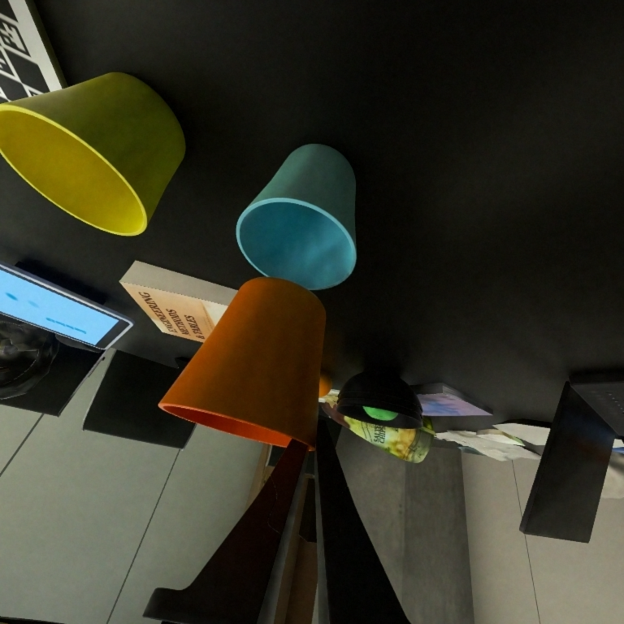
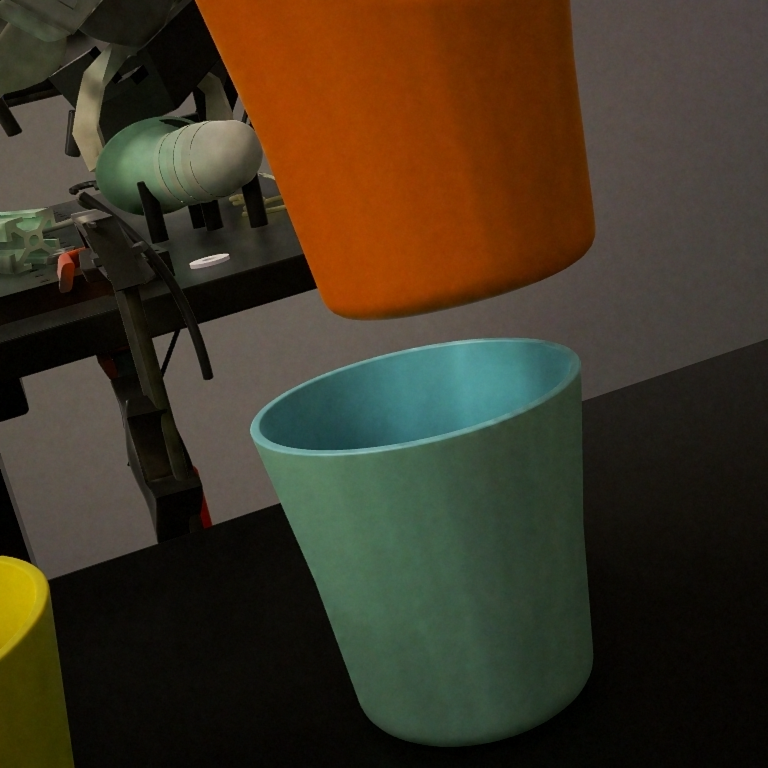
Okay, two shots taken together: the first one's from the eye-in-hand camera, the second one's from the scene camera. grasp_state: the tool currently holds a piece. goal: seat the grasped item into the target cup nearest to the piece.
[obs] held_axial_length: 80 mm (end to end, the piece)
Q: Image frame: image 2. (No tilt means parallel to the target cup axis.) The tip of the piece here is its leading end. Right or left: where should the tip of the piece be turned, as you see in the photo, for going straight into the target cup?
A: left
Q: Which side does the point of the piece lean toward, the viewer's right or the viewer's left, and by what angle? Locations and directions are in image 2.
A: The viewer's right, 3°
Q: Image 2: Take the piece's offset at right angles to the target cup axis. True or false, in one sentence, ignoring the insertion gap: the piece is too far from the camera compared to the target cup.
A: False, it is not too far from the camera.
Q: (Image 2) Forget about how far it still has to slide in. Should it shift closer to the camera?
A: No
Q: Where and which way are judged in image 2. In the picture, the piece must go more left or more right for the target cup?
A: More left
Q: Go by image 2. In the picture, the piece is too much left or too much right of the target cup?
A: Too much right
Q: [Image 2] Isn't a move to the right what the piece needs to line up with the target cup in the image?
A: No
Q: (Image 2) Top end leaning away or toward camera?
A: away
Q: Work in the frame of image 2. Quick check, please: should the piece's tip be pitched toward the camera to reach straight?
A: No
